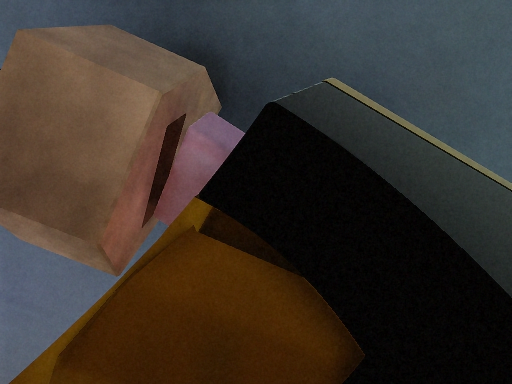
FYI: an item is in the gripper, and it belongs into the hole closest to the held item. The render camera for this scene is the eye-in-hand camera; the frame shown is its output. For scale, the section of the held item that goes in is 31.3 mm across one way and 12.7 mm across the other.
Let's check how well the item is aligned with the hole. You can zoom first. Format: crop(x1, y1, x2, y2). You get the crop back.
crop(50, 40, 330, 320)
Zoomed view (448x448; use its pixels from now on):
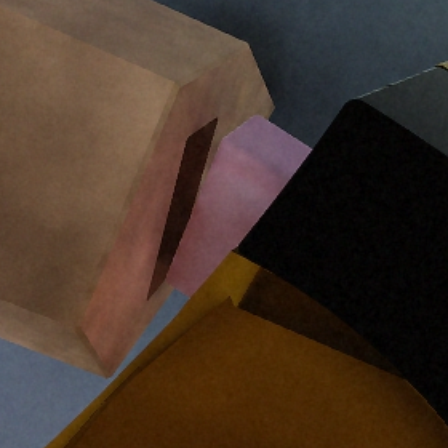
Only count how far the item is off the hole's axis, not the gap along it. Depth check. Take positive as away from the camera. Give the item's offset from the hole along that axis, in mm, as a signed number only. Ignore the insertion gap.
-6
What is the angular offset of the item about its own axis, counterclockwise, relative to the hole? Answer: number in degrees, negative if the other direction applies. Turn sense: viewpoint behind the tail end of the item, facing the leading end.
7
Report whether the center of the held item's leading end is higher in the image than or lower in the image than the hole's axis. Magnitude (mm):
higher, 3 mm
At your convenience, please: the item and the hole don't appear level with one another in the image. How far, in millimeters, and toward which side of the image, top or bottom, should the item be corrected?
Toward the bottom, 3 mm
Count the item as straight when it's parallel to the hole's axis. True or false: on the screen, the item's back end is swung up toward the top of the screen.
False
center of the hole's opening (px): (180, 212)
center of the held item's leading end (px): (204, 201)
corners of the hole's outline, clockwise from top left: (187, 138), (220, 110), (176, 264), (143, 308)
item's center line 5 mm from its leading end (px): (232, 219)
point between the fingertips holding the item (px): (362, 297)
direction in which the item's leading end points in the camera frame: [-0.84, -0.54, -0.04]
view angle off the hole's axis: 78 deg
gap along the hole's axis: 4 mm
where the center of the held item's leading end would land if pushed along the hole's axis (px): (181, 191)
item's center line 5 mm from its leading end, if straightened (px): (235, 214)
